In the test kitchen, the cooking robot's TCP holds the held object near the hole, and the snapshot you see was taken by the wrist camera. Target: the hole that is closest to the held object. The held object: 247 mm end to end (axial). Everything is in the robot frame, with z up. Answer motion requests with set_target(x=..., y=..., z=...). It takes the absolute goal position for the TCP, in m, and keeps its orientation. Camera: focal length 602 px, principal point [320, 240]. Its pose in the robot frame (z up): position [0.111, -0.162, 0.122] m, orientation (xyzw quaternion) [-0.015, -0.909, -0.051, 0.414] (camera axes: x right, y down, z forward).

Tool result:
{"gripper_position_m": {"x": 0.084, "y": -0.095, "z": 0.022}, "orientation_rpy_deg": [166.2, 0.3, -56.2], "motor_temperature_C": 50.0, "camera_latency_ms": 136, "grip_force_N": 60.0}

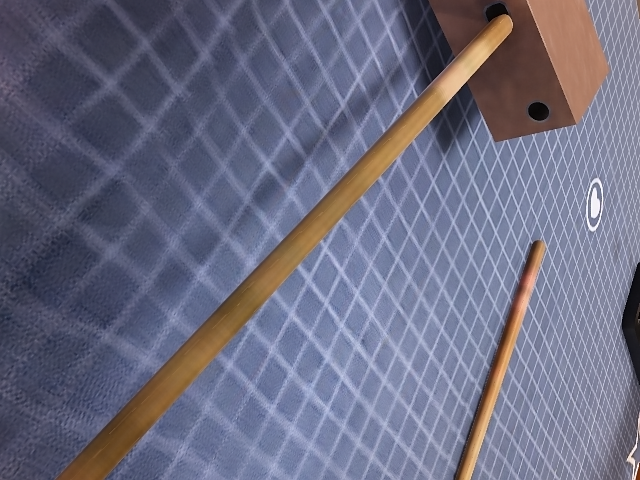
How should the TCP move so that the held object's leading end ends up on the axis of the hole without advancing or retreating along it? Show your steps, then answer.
Now at {"x": 0.084, "y": -0.095, "z": 0.022}
Move by {"x": 0.001, "y": -0.001, "z": -0.004}
x: 0.084 + 0.001 = 0.085
y: -0.095 - 0.001 = -0.096
z: 0.022 - 0.004 = 0.018
So: set_target(x=0.085, y=-0.096, z=0.018)
